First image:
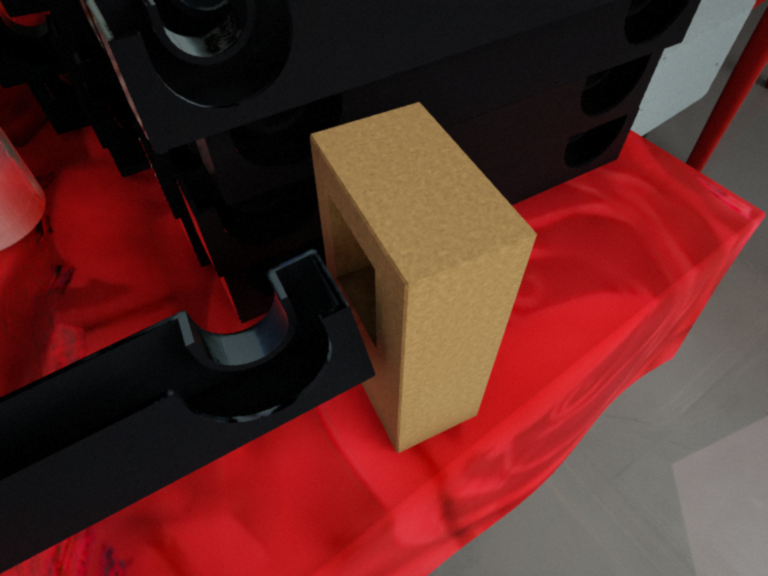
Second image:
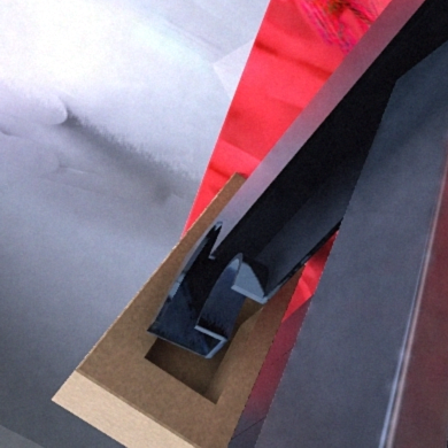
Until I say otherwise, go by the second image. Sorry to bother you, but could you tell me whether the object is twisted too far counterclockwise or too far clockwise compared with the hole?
Counterclockwise

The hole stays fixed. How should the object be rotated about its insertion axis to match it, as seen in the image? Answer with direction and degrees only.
clockwise 8 degrees

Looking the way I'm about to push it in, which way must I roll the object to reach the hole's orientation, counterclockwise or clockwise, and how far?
Clockwise, 8°.

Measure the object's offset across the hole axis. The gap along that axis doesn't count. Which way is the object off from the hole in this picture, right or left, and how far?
Left, 9.4 mm

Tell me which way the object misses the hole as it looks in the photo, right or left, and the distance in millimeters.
Left, 9.4 millimeters

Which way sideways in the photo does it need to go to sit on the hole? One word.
right

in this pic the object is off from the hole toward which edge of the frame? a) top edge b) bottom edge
a

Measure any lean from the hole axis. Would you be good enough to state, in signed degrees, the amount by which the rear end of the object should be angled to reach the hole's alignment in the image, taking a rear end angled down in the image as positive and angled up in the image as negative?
+8°

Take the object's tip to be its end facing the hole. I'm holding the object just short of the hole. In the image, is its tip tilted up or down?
Down
